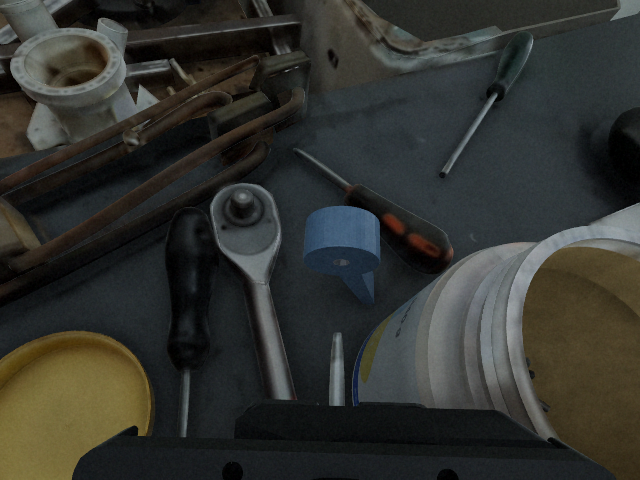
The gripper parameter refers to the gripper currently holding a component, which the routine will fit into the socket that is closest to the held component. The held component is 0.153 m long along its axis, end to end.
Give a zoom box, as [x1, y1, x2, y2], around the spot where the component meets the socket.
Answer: [240, 200, 420, 380]
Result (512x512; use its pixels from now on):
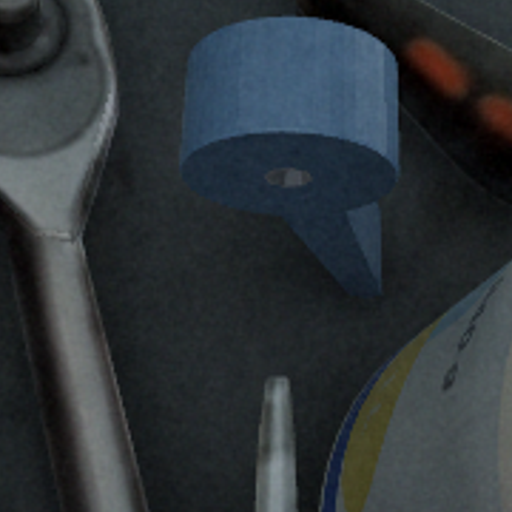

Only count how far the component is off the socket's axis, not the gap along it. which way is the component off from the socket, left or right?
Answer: left

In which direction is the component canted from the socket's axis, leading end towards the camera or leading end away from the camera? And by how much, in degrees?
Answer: Towards, 9 deg
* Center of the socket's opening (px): x=288, y=177
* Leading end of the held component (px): x=277, y=375
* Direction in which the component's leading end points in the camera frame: [0.03, -0.96, 0.29]

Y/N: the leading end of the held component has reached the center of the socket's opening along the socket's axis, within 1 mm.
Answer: No
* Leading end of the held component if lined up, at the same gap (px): x=282, y=373
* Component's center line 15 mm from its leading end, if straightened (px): x=274, y=471
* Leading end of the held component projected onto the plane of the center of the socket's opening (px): x=283, y=181
